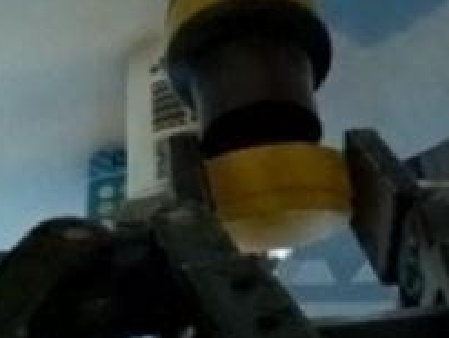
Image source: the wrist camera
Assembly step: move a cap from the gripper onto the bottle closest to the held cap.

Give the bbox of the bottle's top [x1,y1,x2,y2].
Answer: [200, 100, 322, 176]
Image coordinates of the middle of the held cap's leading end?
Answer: (266, 174)
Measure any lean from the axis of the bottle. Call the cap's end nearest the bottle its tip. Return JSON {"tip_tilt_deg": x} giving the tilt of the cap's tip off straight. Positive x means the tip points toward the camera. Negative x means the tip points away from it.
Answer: {"tip_tilt_deg": 15}
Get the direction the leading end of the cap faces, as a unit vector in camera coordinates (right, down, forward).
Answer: [-0.04, -0.86, 0.50]
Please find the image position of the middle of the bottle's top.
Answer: (262, 141)
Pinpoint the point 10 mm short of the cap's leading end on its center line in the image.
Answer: (271, 213)
